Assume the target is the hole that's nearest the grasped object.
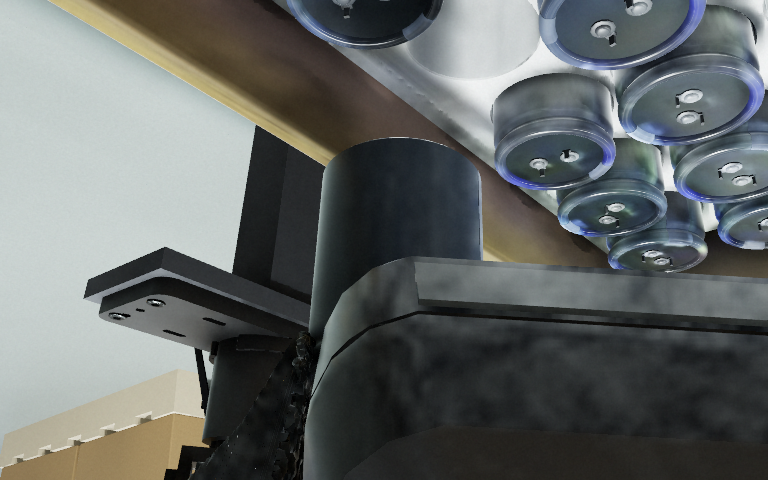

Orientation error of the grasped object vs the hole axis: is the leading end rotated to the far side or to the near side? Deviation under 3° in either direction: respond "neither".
neither

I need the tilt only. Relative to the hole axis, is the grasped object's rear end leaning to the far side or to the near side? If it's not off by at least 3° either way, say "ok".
ok

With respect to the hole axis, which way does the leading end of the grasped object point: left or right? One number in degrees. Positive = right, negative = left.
-1

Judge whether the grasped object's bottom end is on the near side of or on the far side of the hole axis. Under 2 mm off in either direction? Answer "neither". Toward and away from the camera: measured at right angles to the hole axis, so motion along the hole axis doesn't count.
near side

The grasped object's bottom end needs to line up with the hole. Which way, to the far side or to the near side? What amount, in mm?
far side, 11.3 mm

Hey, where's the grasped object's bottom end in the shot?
(401, 180)

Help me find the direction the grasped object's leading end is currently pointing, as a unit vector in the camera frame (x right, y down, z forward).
[0.04, -0.89, 0.46]

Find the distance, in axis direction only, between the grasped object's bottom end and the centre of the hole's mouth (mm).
55.3 mm

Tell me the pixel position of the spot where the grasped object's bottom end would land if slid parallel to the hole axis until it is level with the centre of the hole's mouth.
(410, 8)

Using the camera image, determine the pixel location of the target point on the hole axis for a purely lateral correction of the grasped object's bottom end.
(471, 203)
